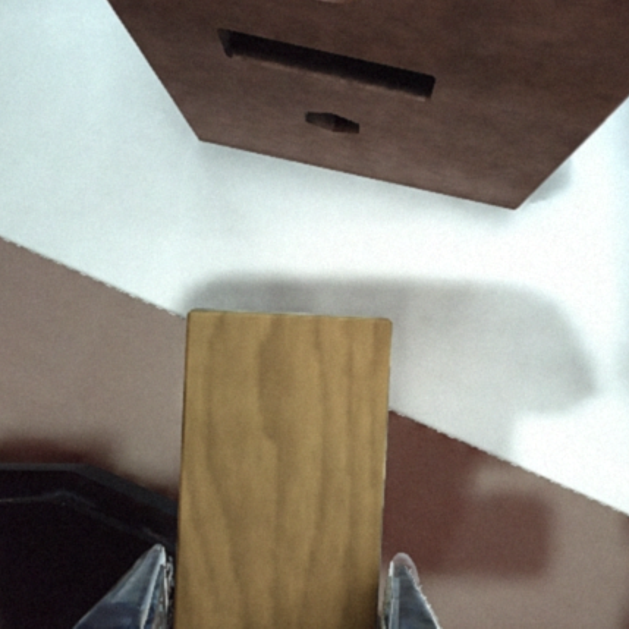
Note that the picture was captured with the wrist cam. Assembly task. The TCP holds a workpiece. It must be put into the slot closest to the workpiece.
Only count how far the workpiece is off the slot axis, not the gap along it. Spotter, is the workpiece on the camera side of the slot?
No

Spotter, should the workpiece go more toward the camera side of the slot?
Yes

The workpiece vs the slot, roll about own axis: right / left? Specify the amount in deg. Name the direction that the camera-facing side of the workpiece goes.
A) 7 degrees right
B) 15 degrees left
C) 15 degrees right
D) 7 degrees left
A

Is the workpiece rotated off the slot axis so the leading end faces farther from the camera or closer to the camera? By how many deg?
Closer, 5 degrees

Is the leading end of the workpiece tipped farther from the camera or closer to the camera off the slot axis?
Closer

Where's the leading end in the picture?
[291, 313]

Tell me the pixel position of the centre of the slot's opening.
[327, 66]

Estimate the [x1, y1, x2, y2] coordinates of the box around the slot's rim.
[214, 26, 436, 102]

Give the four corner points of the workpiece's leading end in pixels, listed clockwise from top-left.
[186, 309], [191, 307], [384, 316], [393, 318]

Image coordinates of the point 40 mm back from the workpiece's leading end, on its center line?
[276, 615]

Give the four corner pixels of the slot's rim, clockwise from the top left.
[214, 26], [436, 76], [429, 102], [227, 57]

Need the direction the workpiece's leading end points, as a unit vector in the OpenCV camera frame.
[0.05, -1.00, -0.03]

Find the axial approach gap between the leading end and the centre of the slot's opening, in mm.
33 mm

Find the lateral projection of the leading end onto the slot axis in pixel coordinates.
[272, 308]

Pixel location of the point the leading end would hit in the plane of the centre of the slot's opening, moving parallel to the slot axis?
[344, 76]

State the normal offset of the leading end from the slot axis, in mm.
3 mm
